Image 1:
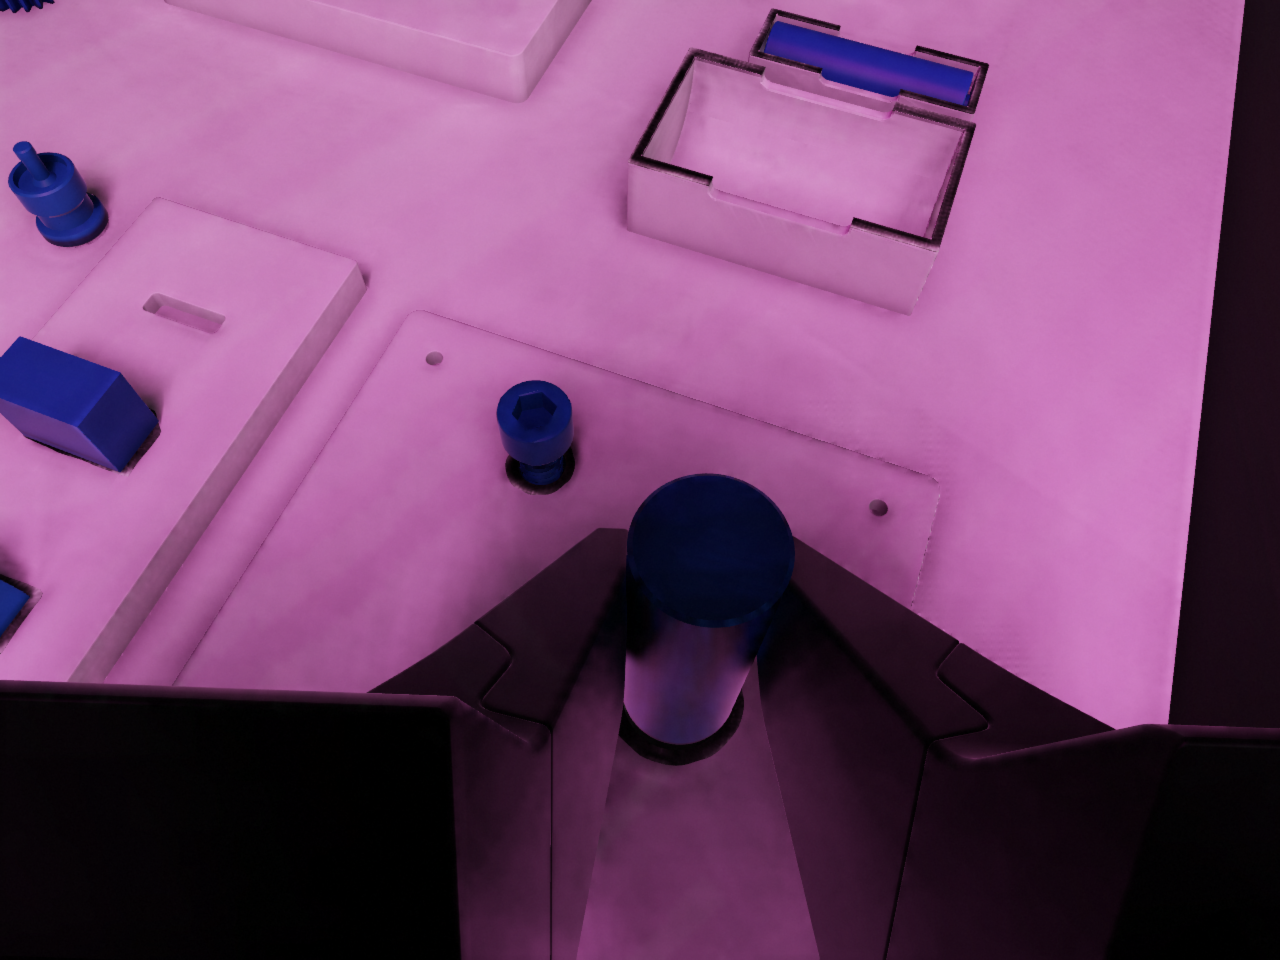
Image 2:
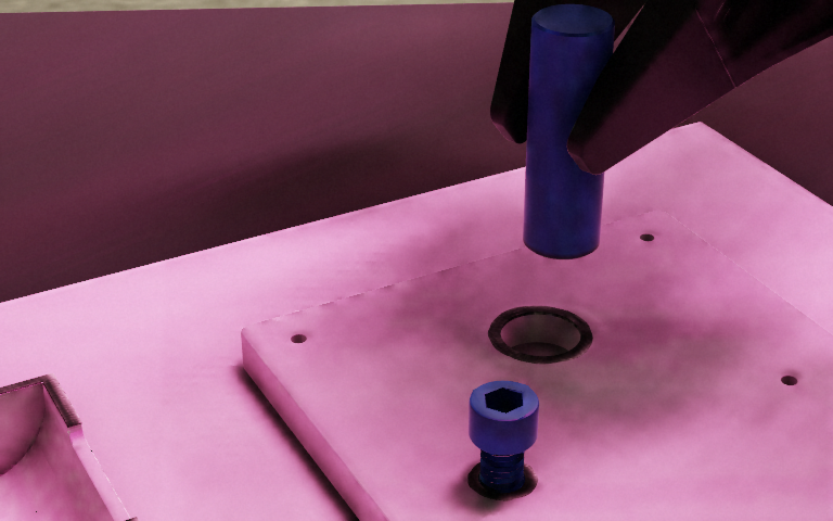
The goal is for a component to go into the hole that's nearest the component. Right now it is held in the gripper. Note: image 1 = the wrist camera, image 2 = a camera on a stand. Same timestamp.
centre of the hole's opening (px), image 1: [675, 697]
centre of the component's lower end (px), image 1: [678, 687]
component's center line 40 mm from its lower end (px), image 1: [702, 582]
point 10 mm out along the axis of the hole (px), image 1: [678, 679]
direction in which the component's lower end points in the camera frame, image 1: [-0.03, 0.47, 0.88]
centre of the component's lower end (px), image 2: [561, 241]
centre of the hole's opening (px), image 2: [540, 333]
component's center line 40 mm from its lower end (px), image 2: [570, 64]
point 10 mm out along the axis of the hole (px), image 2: [542, 293]
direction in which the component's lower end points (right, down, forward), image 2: [0.00, 0.86, 0.51]
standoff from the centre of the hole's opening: 21 mm
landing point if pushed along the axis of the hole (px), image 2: [556, 325]
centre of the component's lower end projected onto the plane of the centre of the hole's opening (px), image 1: [670, 725]
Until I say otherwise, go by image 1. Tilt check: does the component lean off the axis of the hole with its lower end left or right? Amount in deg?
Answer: left, 0.3°
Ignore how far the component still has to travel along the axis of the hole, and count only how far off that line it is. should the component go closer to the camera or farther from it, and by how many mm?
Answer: farther from the camera, 5 mm
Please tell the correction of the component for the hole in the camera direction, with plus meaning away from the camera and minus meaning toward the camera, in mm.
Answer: +5 mm
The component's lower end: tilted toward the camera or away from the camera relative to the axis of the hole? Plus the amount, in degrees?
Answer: away, 0.5°
